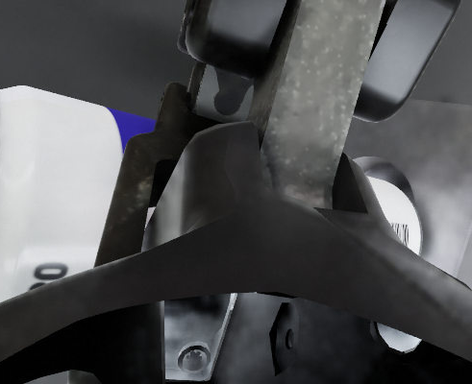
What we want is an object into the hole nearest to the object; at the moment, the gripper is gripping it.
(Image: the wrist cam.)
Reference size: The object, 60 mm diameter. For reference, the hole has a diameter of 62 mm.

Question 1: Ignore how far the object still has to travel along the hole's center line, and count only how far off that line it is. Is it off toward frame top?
No
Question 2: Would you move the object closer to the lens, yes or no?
No
